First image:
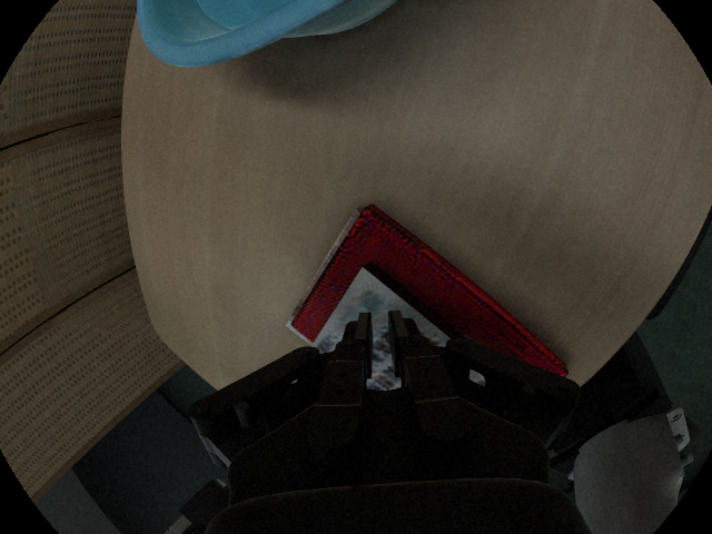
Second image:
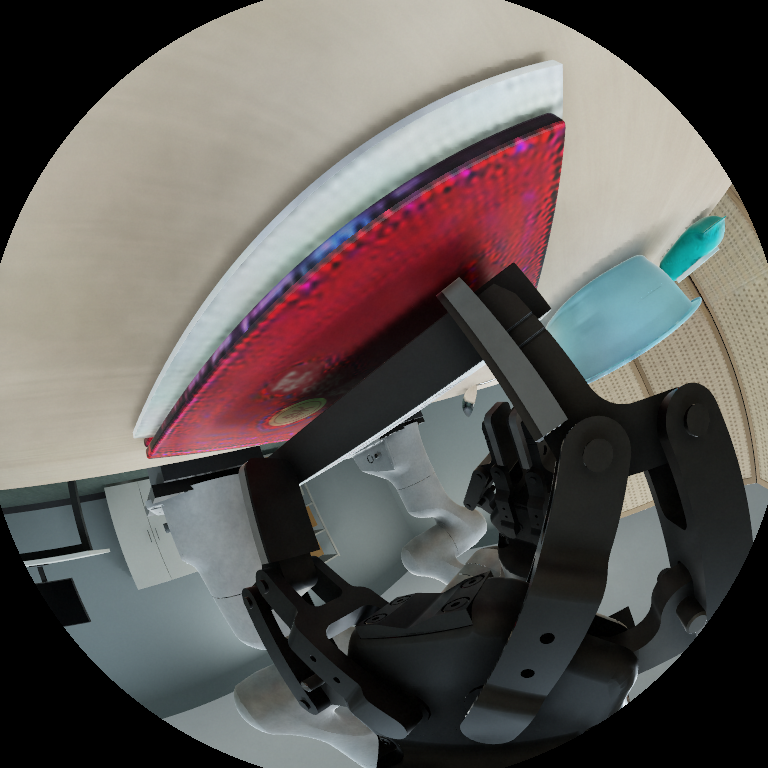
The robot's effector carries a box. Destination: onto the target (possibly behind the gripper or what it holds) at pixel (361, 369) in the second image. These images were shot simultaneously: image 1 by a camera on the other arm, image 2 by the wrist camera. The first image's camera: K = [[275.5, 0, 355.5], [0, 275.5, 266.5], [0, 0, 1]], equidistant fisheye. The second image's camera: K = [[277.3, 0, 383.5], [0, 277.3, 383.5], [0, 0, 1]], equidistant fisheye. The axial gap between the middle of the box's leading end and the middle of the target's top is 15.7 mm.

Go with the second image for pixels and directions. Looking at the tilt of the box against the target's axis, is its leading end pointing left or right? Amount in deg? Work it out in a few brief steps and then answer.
Leading end at [388, 388]
10 mm back along its center line: [399, 405]
If it were straight, that would be at [397, 406]
The difference has a component of 2.7 px right
At about 2.02 px/mm, that's 2.7 / 2.02 = 1.3 mm
Its back end leans asin(1.3 / 10) = 7° that way, so its leading end points left
Answer: left, 7 degrees
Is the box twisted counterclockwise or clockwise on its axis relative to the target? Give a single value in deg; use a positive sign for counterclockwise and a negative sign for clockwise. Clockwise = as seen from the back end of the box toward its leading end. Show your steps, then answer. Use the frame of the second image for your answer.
Across its leading end, its midline runs from [301, 453] to [509, 297]
Matched to the target, that would run from [298, 454] to [509, 298]
So it's rolled about 3° counterclockwise
Answer: 3
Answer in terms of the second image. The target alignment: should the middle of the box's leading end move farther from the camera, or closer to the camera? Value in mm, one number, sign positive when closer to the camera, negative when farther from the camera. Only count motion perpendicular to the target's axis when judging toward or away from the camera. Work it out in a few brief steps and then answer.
The second image: leading end at [388, 388], target at [361, 369]
The first image: leading end at [411, 361], target at [421, 355]
Let g be the gap along the axis, d the offset away from the second image's camera, and s the offset to the right in the second image
s ≈ 8.4 mm
In the second image it looks 14.3 mm out along the axis: 0.95 g + 0.32 d - 0.01 s = 14.3
In the first image it looks -6.7 mm across the axis (right is positive): 0.75 d - 0.66 s = -6.7
Solving: g = 15.7 mm, d = -1.5 mm
Answer: -1.5
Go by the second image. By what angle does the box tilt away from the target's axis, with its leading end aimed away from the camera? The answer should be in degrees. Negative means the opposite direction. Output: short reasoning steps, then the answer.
If it were straight, the box would be seen about 77° from end-on
It's seen about 82° from end-on
Its back end leans 82 - 77 = 5° farther from the camera, so its leading end points closer to the camera
Answer: -5
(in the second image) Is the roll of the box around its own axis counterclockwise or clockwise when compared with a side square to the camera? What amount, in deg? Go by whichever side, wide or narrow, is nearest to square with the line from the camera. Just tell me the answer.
counterclockwise, 22 degrees
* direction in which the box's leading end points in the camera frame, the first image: [0.41, -0.28, 0.87]
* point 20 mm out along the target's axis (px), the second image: [377, 403]
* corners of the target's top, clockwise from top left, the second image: [146, 460], [568, 118], [536, 304], [311, 437]
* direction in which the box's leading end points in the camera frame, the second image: [-0.55, -0.82, 0.16]
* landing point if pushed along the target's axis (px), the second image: [375, 361]
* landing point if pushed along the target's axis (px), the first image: [415, 349]
